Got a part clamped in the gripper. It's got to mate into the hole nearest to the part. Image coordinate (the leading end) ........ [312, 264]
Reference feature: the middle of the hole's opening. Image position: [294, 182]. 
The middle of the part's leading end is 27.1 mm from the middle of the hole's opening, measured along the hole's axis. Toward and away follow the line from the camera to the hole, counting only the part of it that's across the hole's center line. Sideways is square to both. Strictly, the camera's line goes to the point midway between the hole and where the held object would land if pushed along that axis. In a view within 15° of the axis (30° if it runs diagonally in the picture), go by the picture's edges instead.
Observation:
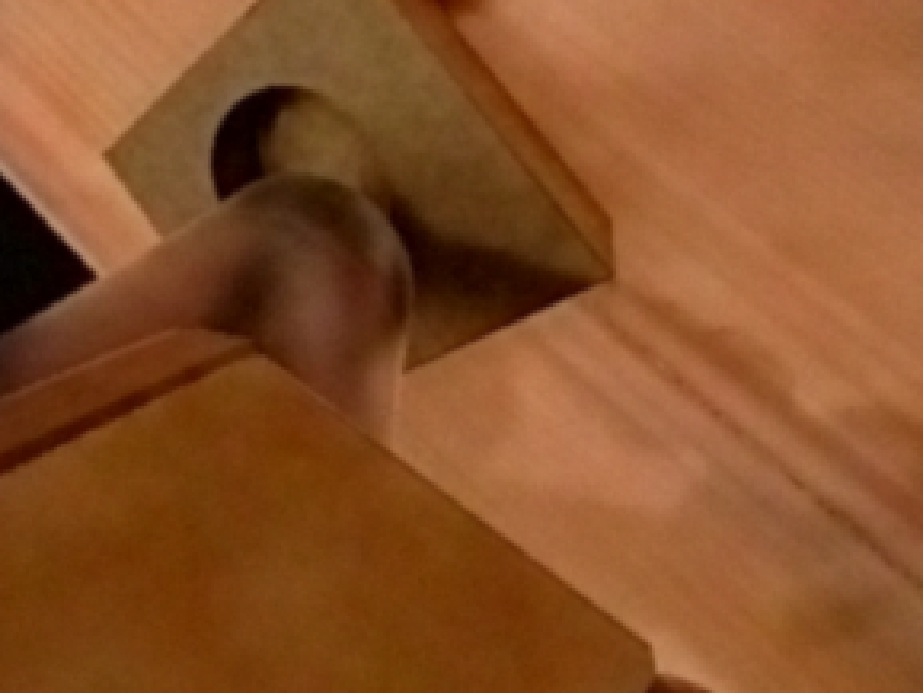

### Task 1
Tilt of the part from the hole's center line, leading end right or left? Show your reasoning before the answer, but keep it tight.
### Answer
Leading end at [312, 264]
20 mm back along its center line: [280, 313]
If it were straight, that would be at [273, 312]
The difference has a component of 6.4 px right
At about 5.0 px/mm, that's 6.4 / 5.0 = 1.3 mm
Its tail end leans asin(1.3 / 20) = 4° that way, so its leading end points left
Answer: left

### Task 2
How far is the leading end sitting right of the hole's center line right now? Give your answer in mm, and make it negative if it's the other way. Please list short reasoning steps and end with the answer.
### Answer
Leading end at [312, 264], hole at [294, 182]
Gap along the axis ≈ 27.1 mm
Pushed straight in, it lands at [352, 216]
Its miss has a component of 65.3 px right
Scale that way ≈ 3.63 px/mm
Offset = 65.3 / 3.63 = 18.0 mm
Answer: 18.0
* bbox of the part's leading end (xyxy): [223, 170, 412, 353]
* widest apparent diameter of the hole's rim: 200 px
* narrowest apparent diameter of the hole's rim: 164 px
